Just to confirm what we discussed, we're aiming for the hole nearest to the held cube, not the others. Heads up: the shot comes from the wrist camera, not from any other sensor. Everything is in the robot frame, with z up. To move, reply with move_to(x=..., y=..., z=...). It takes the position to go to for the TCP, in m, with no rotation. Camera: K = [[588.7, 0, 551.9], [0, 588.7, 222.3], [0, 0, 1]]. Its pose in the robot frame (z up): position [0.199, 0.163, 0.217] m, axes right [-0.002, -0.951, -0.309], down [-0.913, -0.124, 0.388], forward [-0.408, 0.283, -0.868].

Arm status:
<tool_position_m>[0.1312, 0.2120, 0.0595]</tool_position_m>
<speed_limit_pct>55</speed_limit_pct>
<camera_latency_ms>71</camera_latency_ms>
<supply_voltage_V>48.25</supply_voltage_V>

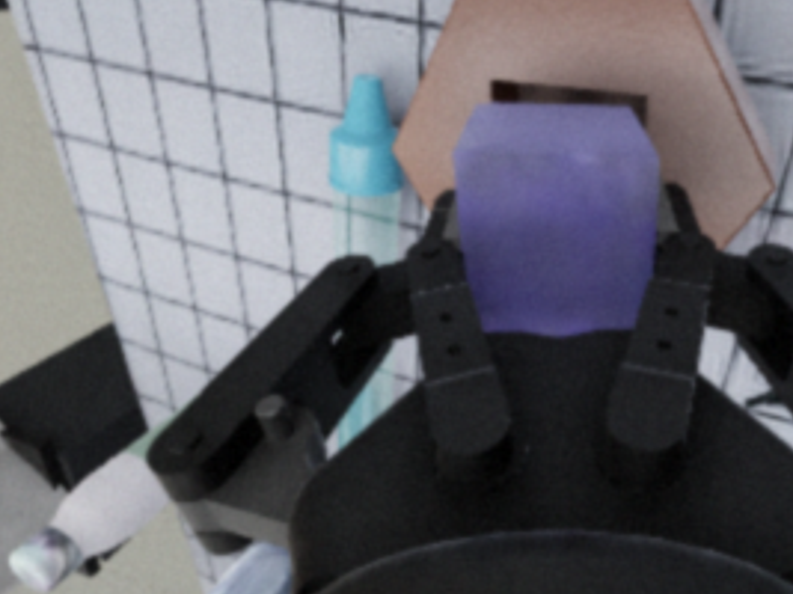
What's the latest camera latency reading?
71 ms
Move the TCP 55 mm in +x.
move_to(x=0.1862, y=0.2120, z=0.0595)
